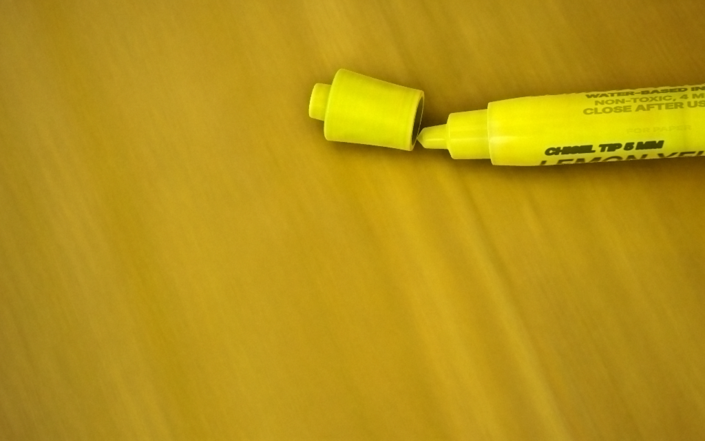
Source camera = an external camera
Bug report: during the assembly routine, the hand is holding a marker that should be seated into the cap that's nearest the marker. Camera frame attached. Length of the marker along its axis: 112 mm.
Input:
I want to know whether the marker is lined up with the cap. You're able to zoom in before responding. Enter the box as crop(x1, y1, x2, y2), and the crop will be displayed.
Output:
crop(370, 70, 540, 240)
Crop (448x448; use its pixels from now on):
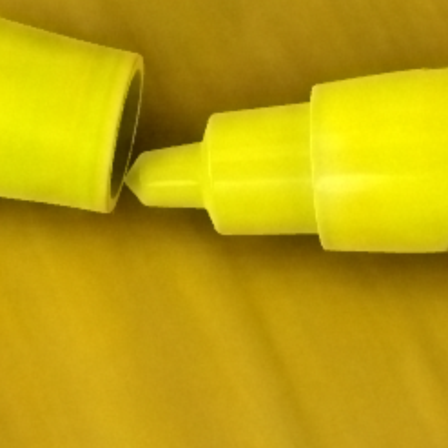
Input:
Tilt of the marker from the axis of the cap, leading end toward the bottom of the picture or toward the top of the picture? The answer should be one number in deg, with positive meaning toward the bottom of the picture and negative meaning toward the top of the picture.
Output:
15.0
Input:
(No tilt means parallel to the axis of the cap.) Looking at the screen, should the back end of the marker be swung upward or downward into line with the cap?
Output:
downward
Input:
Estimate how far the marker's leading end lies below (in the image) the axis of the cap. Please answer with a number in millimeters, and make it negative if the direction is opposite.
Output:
4.4
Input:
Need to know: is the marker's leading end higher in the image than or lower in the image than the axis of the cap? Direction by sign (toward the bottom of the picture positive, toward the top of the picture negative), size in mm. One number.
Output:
4.4
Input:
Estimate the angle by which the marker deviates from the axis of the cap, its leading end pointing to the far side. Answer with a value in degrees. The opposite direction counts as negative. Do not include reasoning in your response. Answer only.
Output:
1.0
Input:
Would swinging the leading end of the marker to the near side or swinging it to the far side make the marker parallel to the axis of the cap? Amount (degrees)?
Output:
1.0° to the near side
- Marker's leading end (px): (123, 180)
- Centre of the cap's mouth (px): (125, 134)
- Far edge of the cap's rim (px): (133, 135)
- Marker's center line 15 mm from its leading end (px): (276, 170)
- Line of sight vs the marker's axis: 82.4°
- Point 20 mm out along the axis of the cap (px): (327, 174)
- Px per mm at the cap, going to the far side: 1.2
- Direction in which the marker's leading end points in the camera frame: [-0.99, 0.06, 0.16]
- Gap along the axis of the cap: 0.7 mm
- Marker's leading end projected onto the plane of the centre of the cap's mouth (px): (116, 179)
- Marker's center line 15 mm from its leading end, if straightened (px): (274, 211)
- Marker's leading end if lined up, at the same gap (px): (132, 135)
